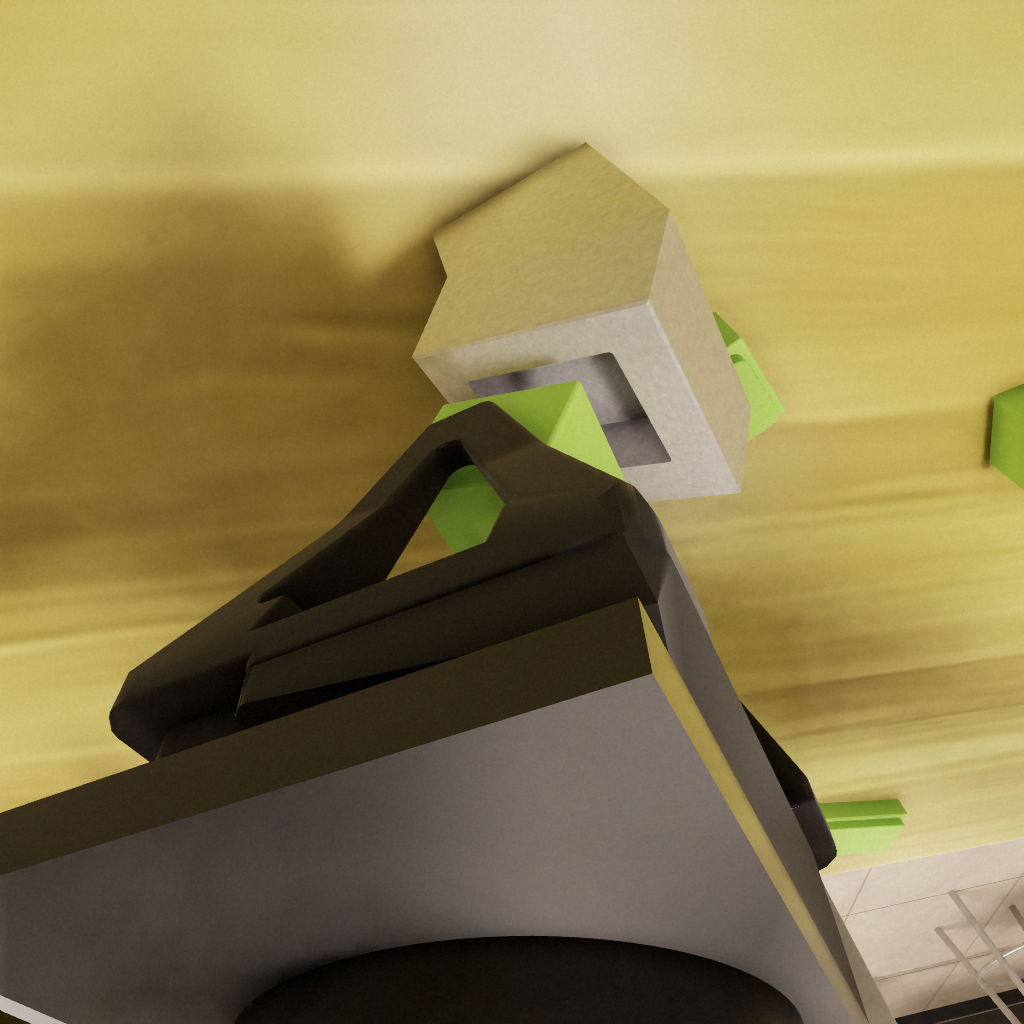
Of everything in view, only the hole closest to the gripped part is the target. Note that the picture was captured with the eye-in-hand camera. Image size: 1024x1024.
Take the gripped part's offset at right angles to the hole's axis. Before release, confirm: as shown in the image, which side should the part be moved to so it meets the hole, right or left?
Right
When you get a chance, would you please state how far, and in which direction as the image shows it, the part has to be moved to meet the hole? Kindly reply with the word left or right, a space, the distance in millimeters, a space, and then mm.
right 4.5 mm
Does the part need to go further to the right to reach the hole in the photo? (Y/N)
Y
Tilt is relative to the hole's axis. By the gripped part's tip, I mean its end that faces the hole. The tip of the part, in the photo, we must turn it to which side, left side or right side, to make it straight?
left
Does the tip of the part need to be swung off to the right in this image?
No.
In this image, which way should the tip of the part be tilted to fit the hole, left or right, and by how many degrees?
Left, 6 degrees
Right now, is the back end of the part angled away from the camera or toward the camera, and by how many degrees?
Toward the camera, 8 degrees
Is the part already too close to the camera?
Yes
